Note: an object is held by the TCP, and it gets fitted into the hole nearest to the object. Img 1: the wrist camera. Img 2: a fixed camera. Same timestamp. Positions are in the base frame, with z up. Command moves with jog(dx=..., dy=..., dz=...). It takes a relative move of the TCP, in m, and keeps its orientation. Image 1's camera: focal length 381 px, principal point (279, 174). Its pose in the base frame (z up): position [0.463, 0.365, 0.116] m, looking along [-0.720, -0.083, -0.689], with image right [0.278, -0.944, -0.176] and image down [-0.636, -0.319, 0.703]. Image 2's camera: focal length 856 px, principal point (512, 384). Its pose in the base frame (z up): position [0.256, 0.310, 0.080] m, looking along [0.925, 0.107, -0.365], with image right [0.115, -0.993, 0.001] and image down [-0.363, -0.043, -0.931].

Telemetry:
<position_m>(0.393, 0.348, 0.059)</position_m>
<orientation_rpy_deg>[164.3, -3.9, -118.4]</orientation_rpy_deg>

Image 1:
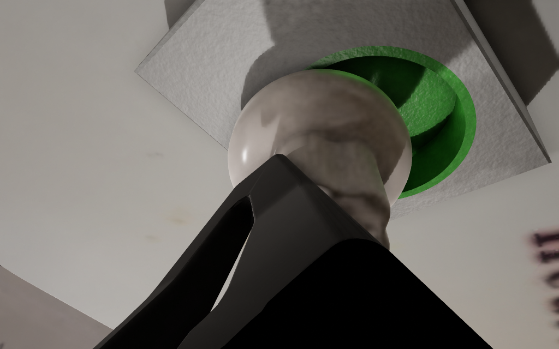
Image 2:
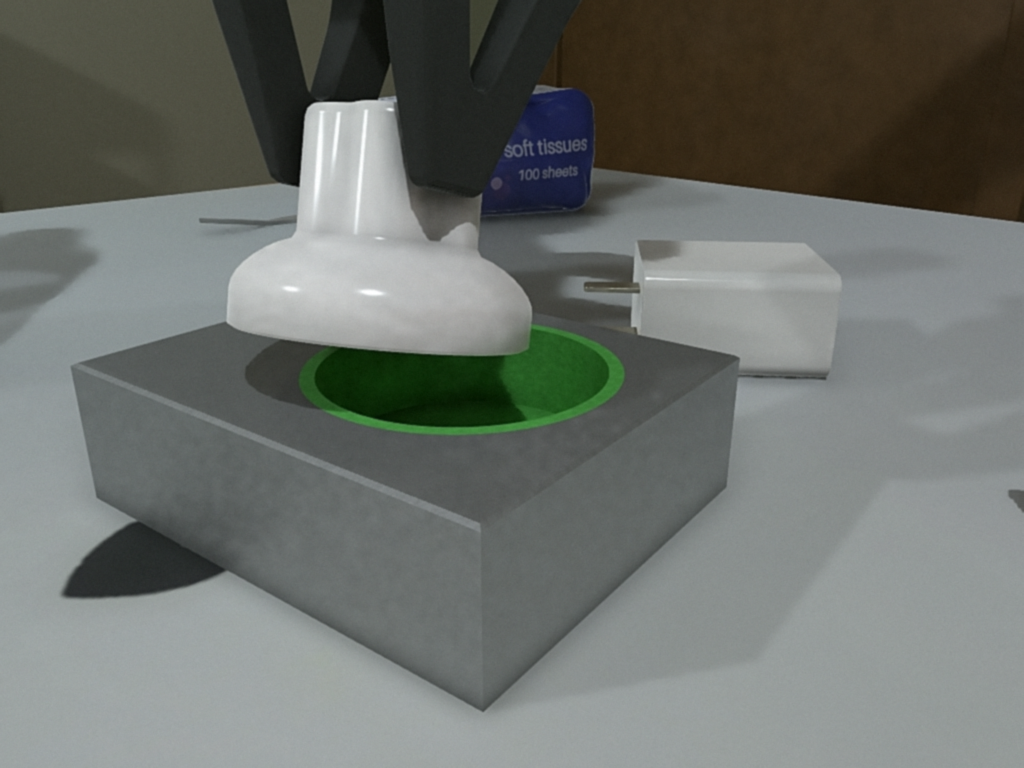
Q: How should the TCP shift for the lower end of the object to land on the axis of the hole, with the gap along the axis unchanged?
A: jog(dx=0.006, dy=-0.013, dz=0.000)
